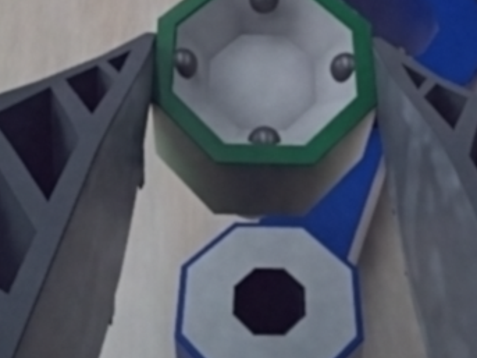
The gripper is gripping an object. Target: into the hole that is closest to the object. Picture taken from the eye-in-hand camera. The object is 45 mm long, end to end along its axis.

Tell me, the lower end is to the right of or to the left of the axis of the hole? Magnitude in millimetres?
3 mm left
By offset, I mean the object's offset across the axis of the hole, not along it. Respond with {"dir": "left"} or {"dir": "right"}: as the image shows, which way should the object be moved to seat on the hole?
{"dir": "right"}
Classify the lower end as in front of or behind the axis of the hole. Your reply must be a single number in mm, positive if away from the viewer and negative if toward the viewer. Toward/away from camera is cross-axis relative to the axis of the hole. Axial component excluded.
0
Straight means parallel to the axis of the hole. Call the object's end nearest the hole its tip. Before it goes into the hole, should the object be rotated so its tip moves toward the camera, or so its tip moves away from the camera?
It should be rotated so its tip moves toward the camera.
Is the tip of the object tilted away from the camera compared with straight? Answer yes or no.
yes
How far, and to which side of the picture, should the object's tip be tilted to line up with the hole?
3° to the right
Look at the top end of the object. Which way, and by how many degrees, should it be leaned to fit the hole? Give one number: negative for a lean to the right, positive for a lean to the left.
+3°
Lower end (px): (251, 193)
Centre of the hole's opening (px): (269, 300)
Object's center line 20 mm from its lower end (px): (256, 141)
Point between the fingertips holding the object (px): (262, 88)
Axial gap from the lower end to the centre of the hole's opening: 33 mm
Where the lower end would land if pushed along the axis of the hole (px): (251, 302)
